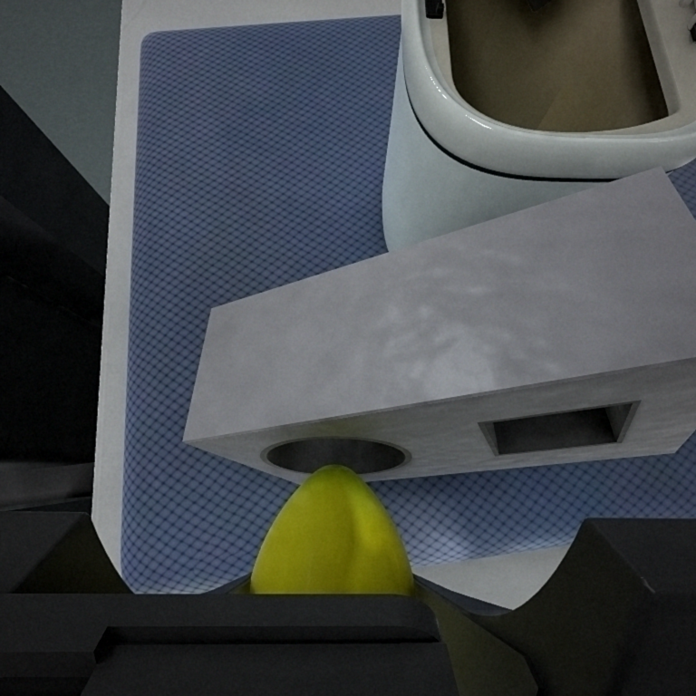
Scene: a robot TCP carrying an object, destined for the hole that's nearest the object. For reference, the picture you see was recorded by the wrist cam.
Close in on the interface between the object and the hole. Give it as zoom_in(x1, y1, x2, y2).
zoom_in(150, 350, 450, 650)
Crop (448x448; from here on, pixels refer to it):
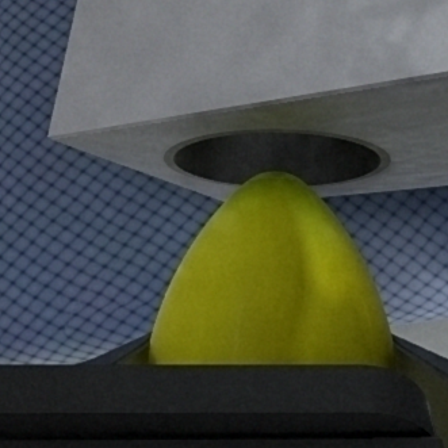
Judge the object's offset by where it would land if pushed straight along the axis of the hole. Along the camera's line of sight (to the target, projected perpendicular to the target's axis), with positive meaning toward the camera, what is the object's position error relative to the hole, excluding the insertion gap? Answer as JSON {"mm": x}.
{"mm": 3.6}
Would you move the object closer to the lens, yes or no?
No
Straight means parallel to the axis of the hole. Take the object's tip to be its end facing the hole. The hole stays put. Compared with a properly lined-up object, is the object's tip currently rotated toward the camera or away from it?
The tip is rotated 9° toward the camera.
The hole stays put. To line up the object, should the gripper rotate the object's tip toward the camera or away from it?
Rotate the tip 9° away from the camera.
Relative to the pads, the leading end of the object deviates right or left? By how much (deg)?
0 degrees
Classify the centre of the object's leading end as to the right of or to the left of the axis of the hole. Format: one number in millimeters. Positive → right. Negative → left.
-0.4
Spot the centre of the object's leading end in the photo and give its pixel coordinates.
[275, 171]
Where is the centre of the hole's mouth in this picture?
[277, 163]
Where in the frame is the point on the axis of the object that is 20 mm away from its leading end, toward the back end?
[273, 259]
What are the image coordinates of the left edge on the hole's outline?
[174, 162]
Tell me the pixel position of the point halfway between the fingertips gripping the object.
[267, 348]
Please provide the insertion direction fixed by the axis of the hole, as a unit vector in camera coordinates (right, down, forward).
[0.00, -0.86, 0.50]
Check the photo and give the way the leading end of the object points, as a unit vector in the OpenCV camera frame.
[0.02, -0.93, 0.37]
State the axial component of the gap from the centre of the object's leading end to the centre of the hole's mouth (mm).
2.8
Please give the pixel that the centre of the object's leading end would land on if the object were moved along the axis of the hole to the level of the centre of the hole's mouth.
[276, 160]
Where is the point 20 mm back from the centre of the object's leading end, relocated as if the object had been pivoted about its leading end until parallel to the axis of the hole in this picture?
[274, 258]
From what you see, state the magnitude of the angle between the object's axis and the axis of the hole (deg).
9
